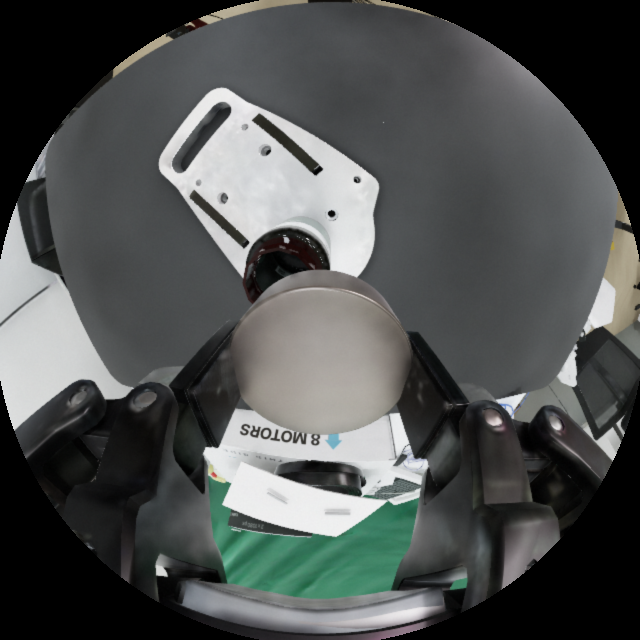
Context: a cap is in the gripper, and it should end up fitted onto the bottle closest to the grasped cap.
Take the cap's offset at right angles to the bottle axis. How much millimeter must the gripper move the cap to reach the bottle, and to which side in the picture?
26.1 mm to the left

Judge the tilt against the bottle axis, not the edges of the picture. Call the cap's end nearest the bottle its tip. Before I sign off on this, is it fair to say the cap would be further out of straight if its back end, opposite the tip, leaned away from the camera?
No

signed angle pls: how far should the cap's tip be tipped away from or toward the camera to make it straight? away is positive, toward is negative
-6°

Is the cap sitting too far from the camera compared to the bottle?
No

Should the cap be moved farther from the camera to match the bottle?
Yes
